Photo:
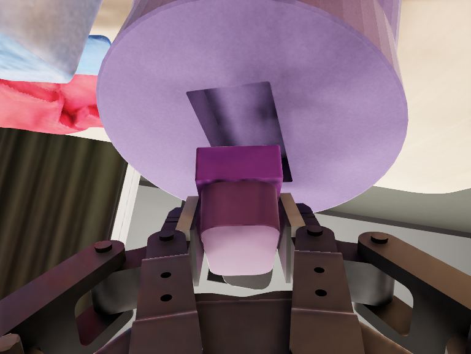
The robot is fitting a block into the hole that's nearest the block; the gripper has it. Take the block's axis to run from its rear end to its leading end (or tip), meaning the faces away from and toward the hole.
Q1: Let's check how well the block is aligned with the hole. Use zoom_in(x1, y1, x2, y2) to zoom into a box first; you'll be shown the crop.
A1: zoom_in(90, 20, 350, 280)
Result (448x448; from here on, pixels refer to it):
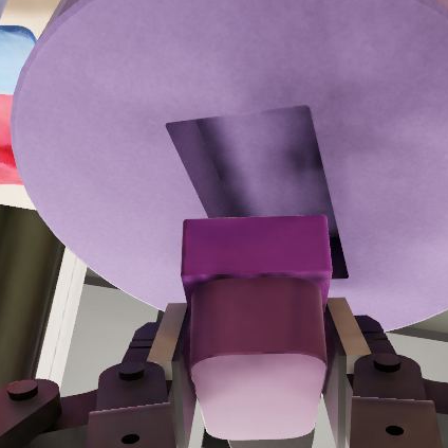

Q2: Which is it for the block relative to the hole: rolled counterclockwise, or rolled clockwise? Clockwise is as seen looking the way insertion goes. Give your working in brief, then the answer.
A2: Across its leading end, its midline runs from [195, 287] to [316, 284]
Matched to the hole, that would run from [198, 294] to [315, 276]
So it's rolled about 14° clockwise
Final answer: clockwise

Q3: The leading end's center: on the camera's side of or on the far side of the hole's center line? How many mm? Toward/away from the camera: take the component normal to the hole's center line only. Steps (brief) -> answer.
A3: Leading end at [255, 285], hole at [267, 209]
Gap along the axis ≈ 23.4 mm
Pushed straight in, it lands at [266, 218]
Its miss has a component of 8.9 px away from the camera
Scale that way ≈ 2.36 px/mm
Offset = 8.9 / 2.36 = 3.8 mm
Final answer: 3.8 mm to the far side

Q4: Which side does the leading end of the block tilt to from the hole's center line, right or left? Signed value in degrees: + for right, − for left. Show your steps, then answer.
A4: Leading end at [255, 285]
30 mm back along its center line: [259, 396]
If it were straight, that would be at [238, 390]
The difference has a component of 21.3 px right
At about 4.25 px/mm, that's 21.3 / 4.25 = 5.0 mm
Its rear end leans asin(5.0 / 30) = 10° that way, so its leading end points left
Final answer: -10

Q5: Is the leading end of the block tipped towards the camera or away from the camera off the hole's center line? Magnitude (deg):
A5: 5 deg towards
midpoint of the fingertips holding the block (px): [257, 345]
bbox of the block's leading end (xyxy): [182, 213, 327, 337]
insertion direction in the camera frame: [0.14, -0.80, 0.59]
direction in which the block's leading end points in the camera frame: [-0.02, -0.86, 0.51]
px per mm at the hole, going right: 3.6
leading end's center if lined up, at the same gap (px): [256, 277]
